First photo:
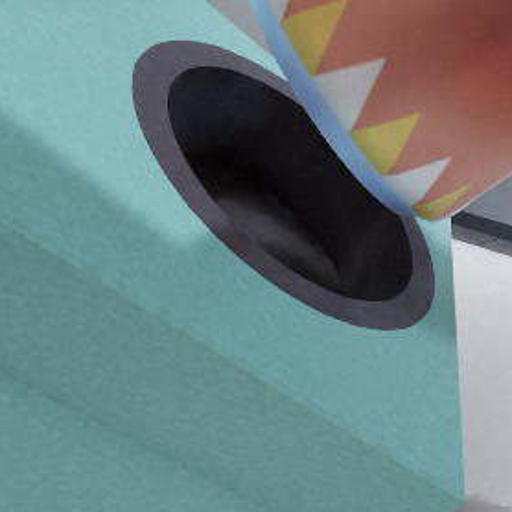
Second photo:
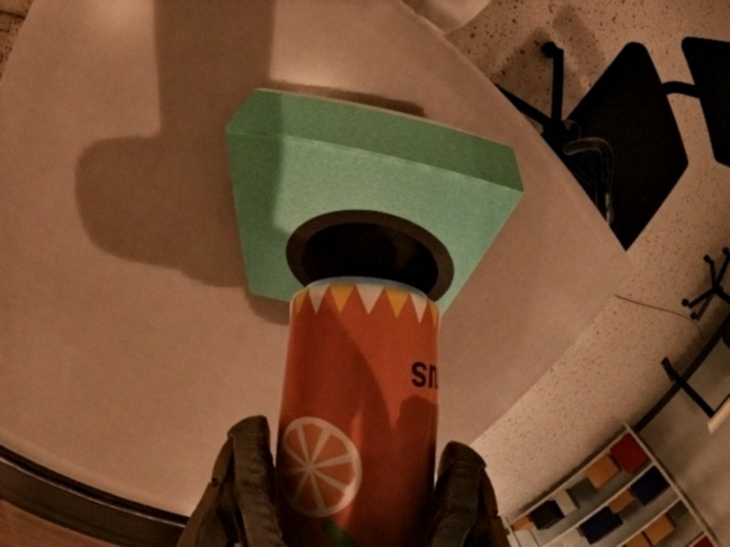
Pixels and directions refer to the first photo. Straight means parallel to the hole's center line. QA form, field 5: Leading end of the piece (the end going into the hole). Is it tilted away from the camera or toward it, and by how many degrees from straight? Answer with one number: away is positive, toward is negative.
-10°
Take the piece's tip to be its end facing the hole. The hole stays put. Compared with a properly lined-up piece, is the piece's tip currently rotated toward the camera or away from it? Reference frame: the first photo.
The tip is rotated 10° toward the camera.
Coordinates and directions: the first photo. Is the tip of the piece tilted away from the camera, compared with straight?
No
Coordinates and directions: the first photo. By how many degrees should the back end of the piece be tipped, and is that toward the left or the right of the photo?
13°, toward the left.
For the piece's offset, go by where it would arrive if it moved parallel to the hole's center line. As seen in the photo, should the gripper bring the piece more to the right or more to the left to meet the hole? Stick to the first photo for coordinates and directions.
It should bring it more to the right.
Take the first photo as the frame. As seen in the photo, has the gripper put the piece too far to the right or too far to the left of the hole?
It has put it too far to the left.
